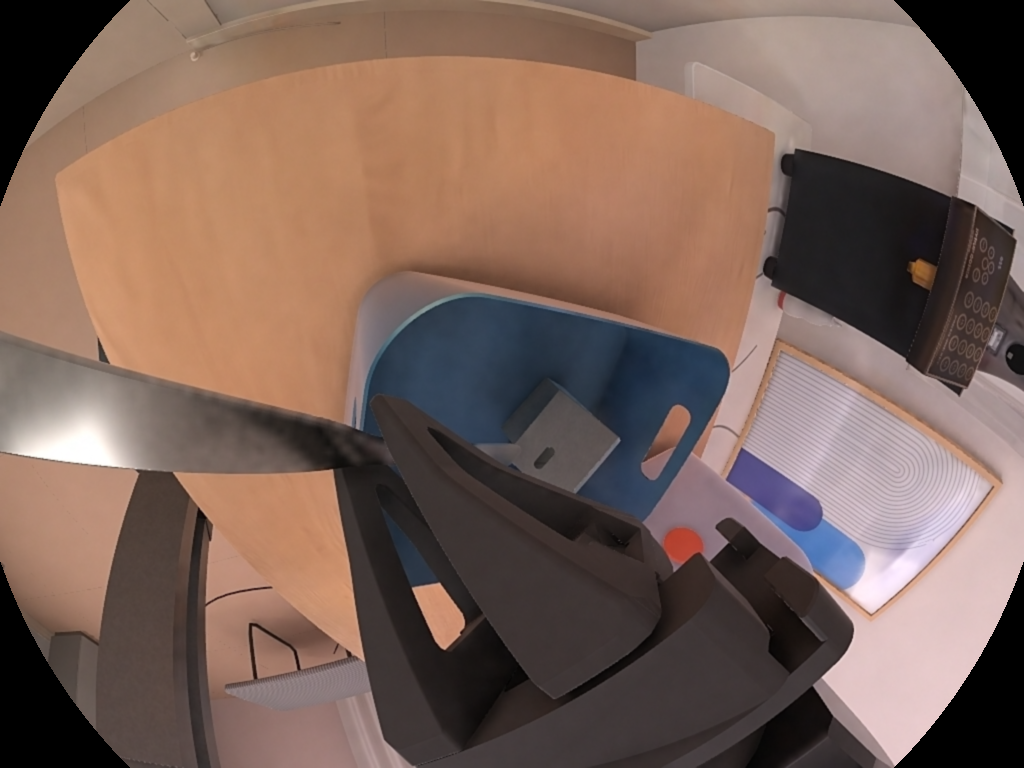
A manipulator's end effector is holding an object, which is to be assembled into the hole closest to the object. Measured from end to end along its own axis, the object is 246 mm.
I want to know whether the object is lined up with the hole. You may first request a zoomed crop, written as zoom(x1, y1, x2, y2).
zoom(470, 400, 580, 510)
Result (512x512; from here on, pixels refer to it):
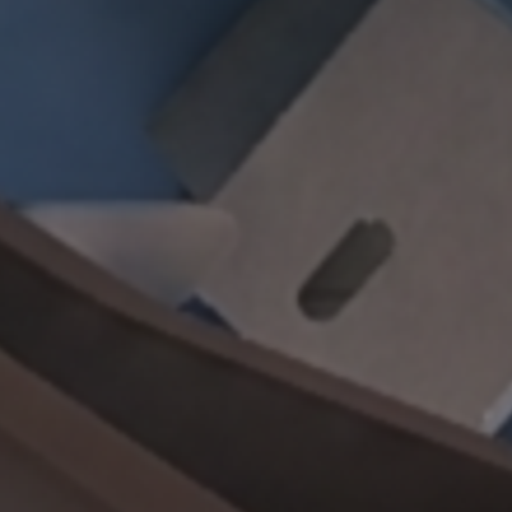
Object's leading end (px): (208, 261)
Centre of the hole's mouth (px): (345, 269)
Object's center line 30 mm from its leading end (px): (112, 259)
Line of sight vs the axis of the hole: 13°
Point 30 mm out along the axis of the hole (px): (287, 267)
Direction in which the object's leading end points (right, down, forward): [0.32, 0.19, 0.93]
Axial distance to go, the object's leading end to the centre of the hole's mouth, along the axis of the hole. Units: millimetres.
Hard to tell when looking along the axis: roughly 28 to 52 mm. A side view would settle it.
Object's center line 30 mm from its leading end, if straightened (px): (116, 256)
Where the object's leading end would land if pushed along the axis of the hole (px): (284, 265)
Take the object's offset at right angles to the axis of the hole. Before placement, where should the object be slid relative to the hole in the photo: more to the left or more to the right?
It should be slid more to the right.
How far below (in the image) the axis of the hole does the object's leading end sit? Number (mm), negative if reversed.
-1
